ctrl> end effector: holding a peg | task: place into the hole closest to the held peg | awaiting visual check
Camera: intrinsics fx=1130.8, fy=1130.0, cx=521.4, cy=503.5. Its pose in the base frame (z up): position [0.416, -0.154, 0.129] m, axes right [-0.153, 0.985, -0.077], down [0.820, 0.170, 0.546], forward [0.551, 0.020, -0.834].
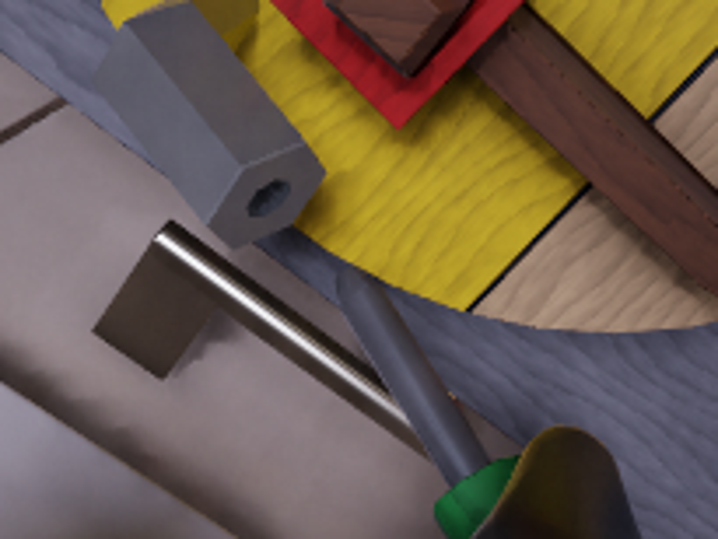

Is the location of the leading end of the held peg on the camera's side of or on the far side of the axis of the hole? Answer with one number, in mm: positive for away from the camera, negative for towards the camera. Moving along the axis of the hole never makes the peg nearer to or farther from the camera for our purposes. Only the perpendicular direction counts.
+0.4
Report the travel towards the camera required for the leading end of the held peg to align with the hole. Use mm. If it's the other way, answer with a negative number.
+0.4
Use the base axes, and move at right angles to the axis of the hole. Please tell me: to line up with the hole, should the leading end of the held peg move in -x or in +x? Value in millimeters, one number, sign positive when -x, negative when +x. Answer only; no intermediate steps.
-1.0
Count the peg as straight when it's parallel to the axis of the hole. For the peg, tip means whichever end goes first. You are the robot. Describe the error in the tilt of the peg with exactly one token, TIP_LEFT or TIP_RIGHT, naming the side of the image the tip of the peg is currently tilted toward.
TIP_RIGHT
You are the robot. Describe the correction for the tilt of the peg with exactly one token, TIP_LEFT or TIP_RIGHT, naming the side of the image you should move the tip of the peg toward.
TIP_LEFT
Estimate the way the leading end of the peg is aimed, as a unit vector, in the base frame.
[-0.50, -0.66, -0.56]
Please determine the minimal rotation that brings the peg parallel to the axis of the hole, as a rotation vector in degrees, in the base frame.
[-5, 0, 4]
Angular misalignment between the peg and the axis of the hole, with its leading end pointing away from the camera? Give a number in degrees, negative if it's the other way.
+1
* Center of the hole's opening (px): (268, 199)
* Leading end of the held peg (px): (345, 274)
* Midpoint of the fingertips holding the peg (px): (505, 515)
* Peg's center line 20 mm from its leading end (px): (412, 381)
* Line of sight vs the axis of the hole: 62°
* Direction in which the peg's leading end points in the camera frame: [-0.53, -0.83, 0.18]
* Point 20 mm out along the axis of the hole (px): (346, 295)
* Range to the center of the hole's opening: 18.4 cm
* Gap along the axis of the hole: 17.1 mm
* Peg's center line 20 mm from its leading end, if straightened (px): (425, 373)
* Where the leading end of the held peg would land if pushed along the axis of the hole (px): (279, 192)
